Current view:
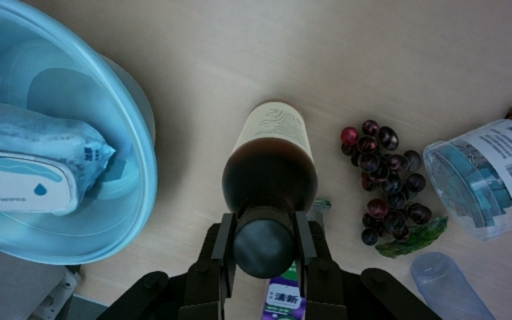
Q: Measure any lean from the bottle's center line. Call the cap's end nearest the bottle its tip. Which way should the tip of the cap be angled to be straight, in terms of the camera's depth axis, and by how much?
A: Toward the camera, 16.3°
